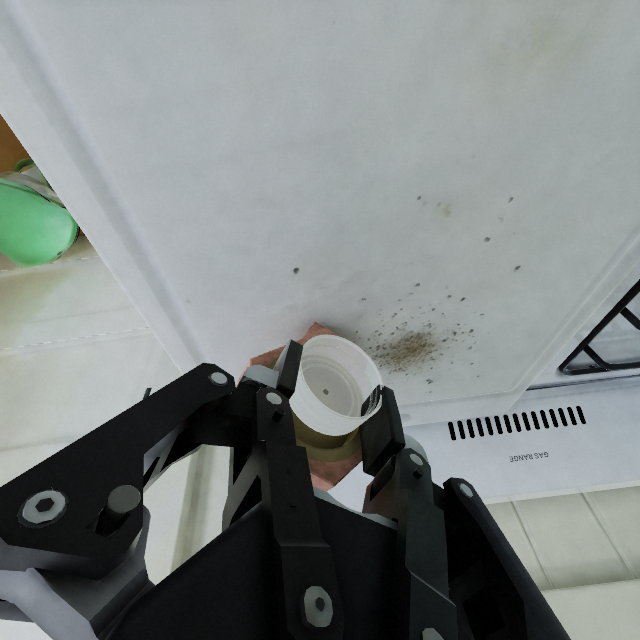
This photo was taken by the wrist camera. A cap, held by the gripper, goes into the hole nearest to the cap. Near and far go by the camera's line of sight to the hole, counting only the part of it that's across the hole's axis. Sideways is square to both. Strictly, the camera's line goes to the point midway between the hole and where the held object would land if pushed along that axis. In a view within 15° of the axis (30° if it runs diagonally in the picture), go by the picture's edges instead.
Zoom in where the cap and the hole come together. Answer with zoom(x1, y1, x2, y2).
zoom(200, 320, 370, 490)
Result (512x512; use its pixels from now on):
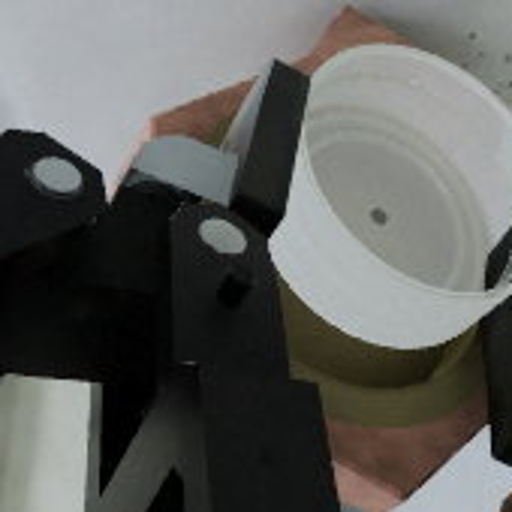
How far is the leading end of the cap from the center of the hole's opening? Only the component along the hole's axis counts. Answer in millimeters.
4.0 mm
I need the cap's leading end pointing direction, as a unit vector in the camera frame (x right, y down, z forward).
[-0.45, 0.63, 0.63]
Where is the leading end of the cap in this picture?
(376, 219)
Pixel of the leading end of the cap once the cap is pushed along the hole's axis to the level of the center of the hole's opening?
(365, 230)
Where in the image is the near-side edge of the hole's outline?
(267, 335)
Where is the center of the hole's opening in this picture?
(358, 239)
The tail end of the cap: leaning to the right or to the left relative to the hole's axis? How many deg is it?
0°
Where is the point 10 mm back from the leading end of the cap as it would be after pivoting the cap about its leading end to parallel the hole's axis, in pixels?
(405, 188)
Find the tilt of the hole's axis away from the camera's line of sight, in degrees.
39
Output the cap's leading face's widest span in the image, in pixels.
274
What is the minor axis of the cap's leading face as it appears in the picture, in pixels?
206
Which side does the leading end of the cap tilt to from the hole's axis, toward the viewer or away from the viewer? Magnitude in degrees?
0°
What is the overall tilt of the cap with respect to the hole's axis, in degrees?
0
